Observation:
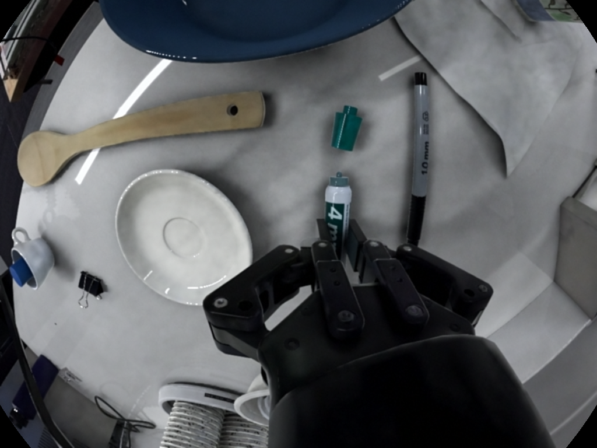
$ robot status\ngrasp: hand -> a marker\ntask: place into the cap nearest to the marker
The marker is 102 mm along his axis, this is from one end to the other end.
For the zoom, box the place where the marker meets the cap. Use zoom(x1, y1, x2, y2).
zoom(270, 140, 380, 250)
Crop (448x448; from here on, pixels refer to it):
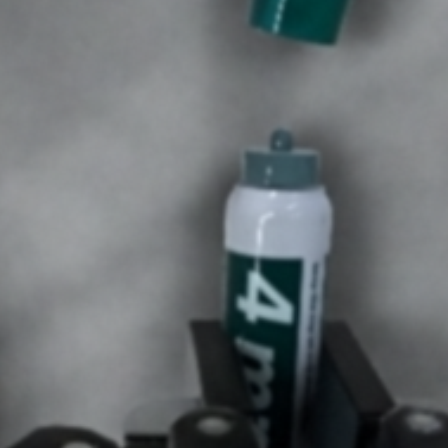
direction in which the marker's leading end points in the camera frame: [0.01, -0.96, -0.28]
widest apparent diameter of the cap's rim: 83 px
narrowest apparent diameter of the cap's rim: 7 px
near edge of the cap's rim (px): (290, 38)
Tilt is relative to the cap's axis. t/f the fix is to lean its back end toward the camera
false
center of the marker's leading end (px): (282, 128)
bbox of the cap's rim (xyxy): [251, 24, 332, 45]
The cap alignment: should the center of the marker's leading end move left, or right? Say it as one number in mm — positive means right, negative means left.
-1.9
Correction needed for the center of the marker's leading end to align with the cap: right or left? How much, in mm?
1.9 mm left
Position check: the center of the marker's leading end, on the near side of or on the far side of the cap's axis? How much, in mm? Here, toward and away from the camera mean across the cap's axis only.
Hard to tell from this view: somewhere between 9.0 mm to the near side and 9.0 mm to the far side. A closer look or another angle would help.
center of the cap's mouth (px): (291, 34)
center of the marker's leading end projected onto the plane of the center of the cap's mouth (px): (303, 37)
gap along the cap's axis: 15.4 mm
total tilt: 13.3°
